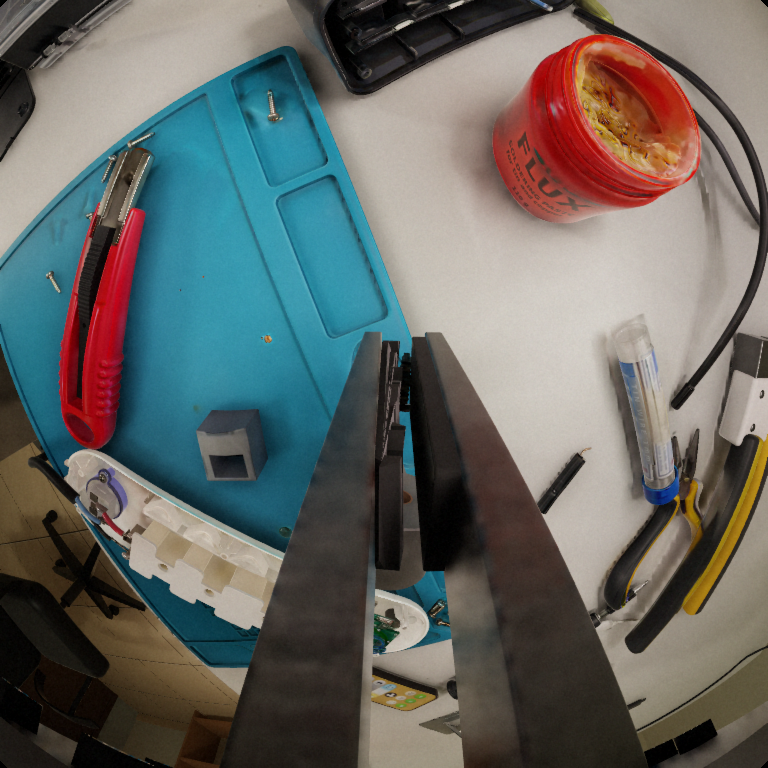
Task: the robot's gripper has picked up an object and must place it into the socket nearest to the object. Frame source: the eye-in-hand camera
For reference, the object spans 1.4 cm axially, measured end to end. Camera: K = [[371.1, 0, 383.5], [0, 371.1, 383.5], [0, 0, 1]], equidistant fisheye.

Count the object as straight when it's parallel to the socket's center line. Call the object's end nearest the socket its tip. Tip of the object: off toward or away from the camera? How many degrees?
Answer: Toward, 13°
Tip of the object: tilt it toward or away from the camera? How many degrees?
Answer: Away, 13°
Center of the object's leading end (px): [401, 411]
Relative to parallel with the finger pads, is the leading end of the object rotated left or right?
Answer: Left
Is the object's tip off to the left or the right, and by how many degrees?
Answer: The right, 7°
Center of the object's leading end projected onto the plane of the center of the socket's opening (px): [383, 485]
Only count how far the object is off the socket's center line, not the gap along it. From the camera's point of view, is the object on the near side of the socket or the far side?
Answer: The far side.
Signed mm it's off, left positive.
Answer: 4.0 mm
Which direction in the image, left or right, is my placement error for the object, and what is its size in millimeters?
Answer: Left, 4.0 mm
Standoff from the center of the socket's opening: 20.6 mm
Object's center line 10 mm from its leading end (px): [406, 368]
